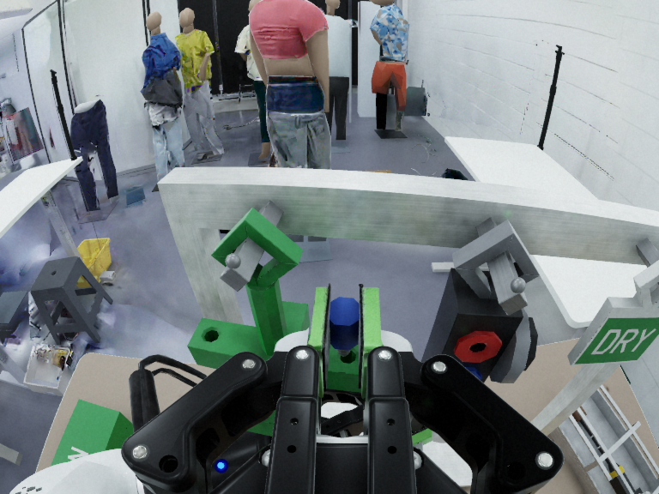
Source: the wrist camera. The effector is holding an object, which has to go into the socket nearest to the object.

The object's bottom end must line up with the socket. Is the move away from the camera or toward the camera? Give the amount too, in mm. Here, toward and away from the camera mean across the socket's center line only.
6.7 mm away
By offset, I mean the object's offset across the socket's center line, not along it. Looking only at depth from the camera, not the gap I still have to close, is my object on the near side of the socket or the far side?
It's on the near side.
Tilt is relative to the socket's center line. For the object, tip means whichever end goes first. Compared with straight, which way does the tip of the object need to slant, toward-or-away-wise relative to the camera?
Toward the camera
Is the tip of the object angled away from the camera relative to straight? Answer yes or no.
yes
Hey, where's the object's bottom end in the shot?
(343, 353)
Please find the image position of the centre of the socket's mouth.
(347, 355)
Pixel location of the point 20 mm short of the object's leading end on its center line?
(344, 333)
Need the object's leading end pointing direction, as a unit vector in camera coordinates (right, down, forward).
[0.03, 0.74, 0.67]
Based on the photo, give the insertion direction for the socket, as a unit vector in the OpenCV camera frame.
[0.02, 0.79, 0.61]
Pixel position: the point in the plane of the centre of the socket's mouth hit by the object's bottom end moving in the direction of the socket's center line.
(343, 364)
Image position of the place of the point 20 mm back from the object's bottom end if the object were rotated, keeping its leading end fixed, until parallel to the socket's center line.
(344, 330)
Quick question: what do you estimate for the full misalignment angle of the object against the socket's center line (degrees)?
5
